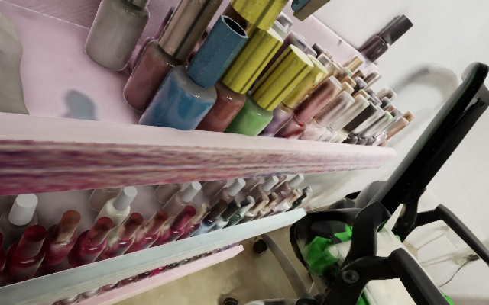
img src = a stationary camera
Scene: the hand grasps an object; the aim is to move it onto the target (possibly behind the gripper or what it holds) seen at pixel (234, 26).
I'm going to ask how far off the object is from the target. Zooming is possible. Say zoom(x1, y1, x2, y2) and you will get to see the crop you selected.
zoom(190, 0, 290, 100)
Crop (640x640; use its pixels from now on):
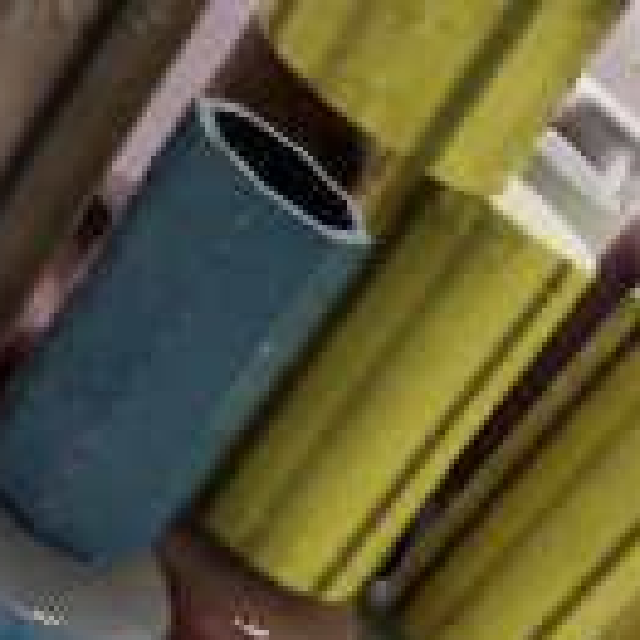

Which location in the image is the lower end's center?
[381, 105]

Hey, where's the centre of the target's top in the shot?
[285, 170]

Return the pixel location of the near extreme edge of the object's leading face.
[364, 133]

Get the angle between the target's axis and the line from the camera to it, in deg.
75.9°

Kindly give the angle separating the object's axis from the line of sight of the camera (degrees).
78.8°

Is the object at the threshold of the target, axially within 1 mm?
No

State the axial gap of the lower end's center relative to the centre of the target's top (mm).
8.2 mm

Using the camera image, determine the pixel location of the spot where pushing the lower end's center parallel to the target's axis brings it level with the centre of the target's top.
[313, 201]

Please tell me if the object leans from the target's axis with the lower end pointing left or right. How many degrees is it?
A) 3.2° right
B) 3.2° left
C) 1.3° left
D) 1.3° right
A

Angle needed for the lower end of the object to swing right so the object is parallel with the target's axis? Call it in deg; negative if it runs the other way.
-3.2

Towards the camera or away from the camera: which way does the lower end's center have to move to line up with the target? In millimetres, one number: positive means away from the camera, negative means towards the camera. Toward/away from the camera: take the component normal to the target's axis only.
1.6
